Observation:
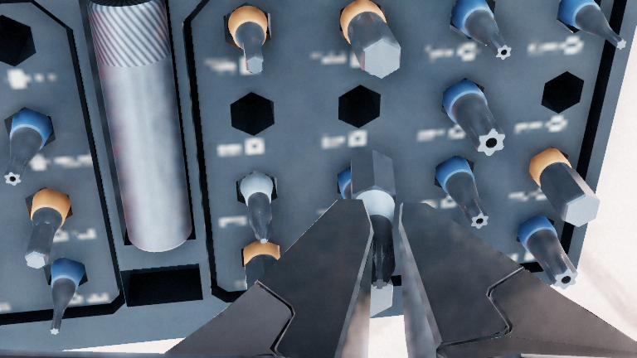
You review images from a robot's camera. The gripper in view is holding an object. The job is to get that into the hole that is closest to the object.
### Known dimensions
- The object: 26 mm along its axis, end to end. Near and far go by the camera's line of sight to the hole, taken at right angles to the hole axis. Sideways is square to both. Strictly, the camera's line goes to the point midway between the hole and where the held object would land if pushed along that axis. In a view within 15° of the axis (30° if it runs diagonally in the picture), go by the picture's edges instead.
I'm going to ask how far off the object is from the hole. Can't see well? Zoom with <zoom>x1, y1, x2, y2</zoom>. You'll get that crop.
<zoom>250, 10, 590, 350</zoom>
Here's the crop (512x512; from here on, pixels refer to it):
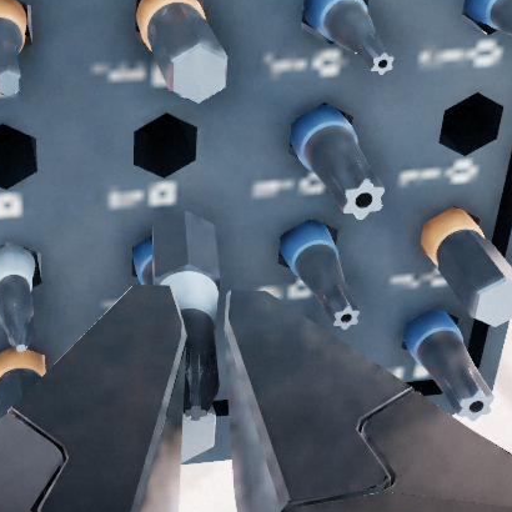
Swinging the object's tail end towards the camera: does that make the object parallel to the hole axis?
Yes
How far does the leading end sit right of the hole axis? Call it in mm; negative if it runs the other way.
-1.8
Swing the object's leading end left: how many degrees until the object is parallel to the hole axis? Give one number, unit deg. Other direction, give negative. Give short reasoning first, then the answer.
Leading end at (182, 234)
20 mm back along its center line: (192, 368)
If it were straight, that would be at (226, 351)
The difference has a component of 38.5 px left
At about 11.03 px/mm, that's 38.5 / 11.03 = 3.5 mm
Its tail end leans asin(3.5 / 20) = 10° that way, so its leading end points right
Answer: +10
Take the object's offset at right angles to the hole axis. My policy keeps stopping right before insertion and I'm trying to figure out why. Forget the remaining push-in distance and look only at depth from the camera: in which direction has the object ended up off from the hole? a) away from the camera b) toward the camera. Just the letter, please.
a
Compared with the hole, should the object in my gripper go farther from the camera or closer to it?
It should go closer to the camera.
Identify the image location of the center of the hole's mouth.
(165, 145)
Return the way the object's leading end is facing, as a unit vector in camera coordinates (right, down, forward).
[0.01, -0.62, 0.78]
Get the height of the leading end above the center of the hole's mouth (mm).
11.4
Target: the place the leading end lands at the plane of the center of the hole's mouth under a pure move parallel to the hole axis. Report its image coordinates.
(162, 181)
